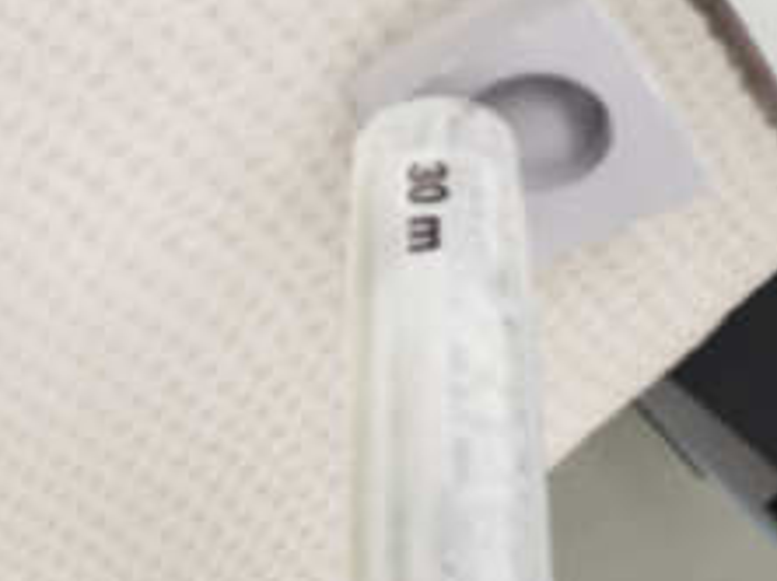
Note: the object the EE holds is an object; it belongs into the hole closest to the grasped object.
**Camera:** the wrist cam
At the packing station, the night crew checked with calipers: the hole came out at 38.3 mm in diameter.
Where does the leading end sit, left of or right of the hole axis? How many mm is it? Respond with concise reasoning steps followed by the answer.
Leading end at (435, 148), hole at (534, 135)
Gap along the axis ≈ 10.5 mm
Pushed straight in, it lands at (433, 126)
Its miss has a component of 98.9 px left
Scale that way ≈ 4.17 px/mm
Offset = 98.9 / 4.17 = 23.7 mm
So: left, 23.7 mm
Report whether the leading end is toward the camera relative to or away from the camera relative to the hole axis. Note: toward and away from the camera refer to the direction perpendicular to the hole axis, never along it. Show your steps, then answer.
Leading end at (435, 148), hole at (534, 135)
Gap along the axis ≈ 10.5 mm
Pushed straight in, it lands at (433, 126)
Its miss has a component of 19.7 px toward the camera
Scale that way ≈ 3.16 px/mm
Offset = 19.7 / 3.16 = 6.2 mm
So: toward
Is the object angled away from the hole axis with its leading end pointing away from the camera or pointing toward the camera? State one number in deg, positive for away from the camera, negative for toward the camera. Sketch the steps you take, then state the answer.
Leading end at (435, 148)
50 mm back along its center line: (439, 313)
If it were straight, that would be at (442, 281)
The difference has a component of 35.0 px away from the camera
At about 3.42 px/mm, that's 35.0 / 3.42 = 10.2 mm
Its back end leans asin(10.2 / 50) = 12° that way, so its leading end points toward the camera
So: -12
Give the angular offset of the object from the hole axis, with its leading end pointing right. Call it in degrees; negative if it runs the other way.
2
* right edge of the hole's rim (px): (613, 131)
